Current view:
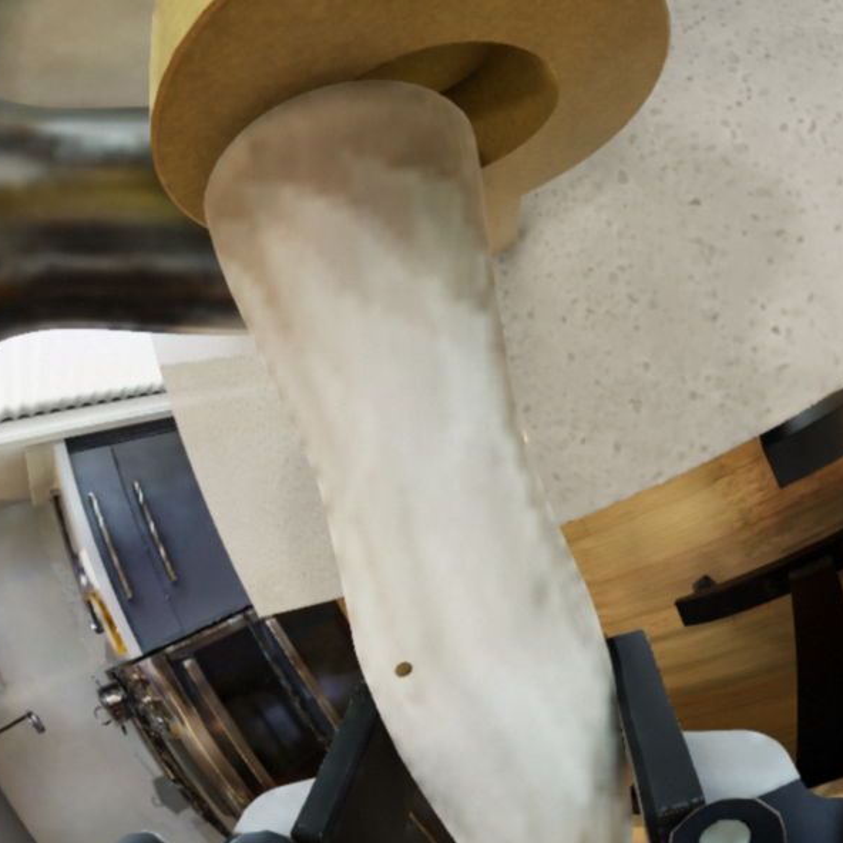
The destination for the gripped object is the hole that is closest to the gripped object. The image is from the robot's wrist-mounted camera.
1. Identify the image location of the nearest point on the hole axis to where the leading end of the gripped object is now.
(432, 139)

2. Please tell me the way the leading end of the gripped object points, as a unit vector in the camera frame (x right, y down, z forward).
[-0.30, -0.95, 0.00]

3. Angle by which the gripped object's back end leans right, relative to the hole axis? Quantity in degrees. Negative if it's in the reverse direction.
+0.5

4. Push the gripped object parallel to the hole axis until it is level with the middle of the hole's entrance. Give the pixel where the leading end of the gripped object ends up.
(326, 145)

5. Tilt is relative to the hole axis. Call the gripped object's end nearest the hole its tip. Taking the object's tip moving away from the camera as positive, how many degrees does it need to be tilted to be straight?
1.9°

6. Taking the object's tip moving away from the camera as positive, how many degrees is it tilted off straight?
-1.9°

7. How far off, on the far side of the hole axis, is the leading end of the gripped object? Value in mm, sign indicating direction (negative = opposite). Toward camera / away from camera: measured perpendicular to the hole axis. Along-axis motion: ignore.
-6.3

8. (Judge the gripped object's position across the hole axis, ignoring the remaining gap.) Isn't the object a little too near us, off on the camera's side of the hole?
Yes

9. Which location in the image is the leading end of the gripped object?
(329, 153)

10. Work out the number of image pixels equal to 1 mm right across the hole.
5.4

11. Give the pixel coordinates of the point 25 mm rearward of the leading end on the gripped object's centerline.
(367, 282)

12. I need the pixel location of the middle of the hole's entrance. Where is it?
(429, 132)
